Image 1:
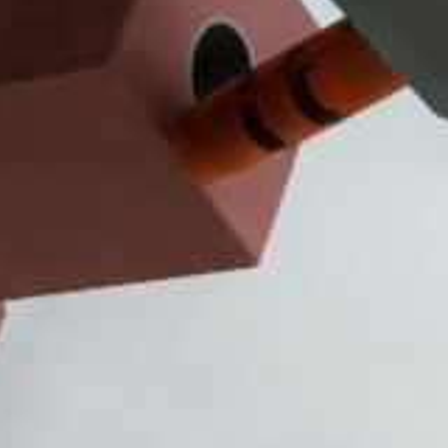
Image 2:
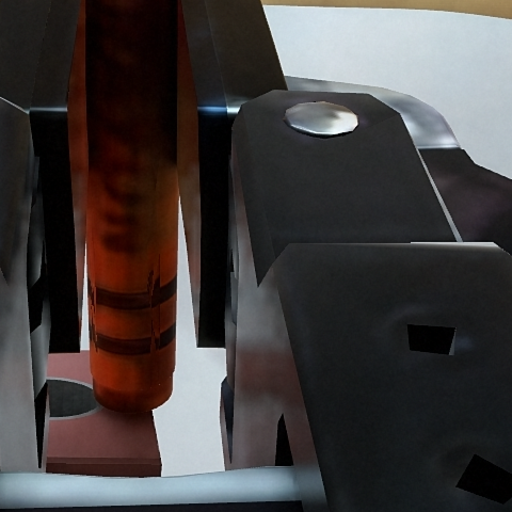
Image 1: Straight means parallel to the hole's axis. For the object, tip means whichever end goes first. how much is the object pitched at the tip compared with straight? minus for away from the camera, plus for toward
-8°
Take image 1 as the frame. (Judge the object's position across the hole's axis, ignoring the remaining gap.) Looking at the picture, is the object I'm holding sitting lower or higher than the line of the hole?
lower
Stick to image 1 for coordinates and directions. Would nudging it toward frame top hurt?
No
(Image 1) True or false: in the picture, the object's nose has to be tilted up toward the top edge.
True
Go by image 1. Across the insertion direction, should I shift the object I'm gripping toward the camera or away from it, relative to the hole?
I should shift it away from the camera.
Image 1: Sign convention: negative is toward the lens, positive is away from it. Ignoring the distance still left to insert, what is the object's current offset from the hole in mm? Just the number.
-7.8
